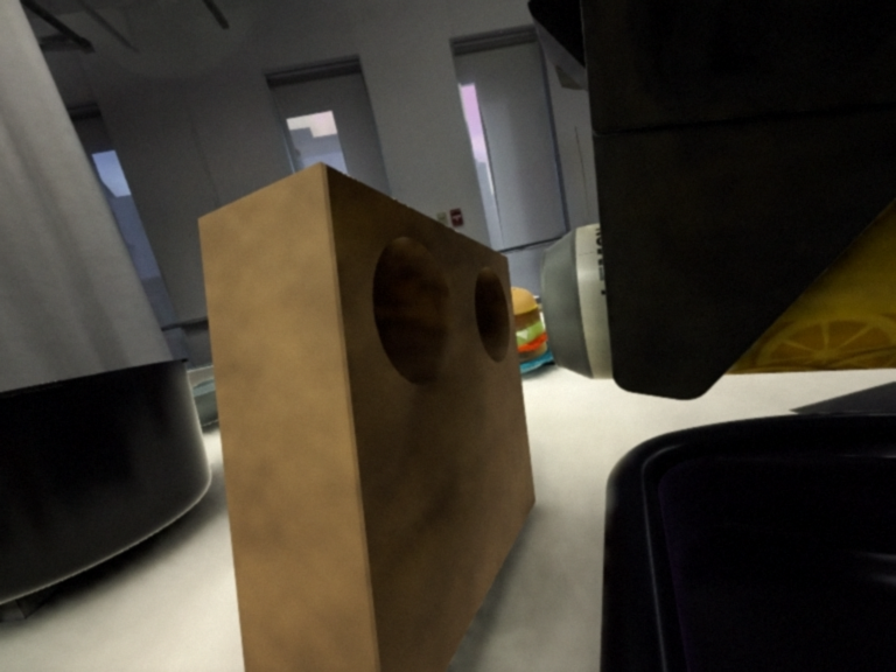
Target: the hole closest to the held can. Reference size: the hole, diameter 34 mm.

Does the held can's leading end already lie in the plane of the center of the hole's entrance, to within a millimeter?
no
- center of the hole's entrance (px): (420, 311)
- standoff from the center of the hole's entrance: 29.6 mm
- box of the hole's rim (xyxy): [373, 237, 453, 385]
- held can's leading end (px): (553, 308)
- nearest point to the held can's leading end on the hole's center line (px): (549, 290)
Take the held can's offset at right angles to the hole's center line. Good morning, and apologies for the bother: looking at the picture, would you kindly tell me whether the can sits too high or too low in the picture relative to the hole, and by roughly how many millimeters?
Too low, by 3.6 mm
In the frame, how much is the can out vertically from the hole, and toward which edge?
3.6 mm, toward the bottom edge
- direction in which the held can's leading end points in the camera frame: [-0.89, 0.10, 0.45]
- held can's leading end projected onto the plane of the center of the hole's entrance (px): (425, 326)
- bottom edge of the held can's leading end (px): (561, 368)
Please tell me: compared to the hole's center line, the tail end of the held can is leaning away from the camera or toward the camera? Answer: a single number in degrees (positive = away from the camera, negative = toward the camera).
0.9
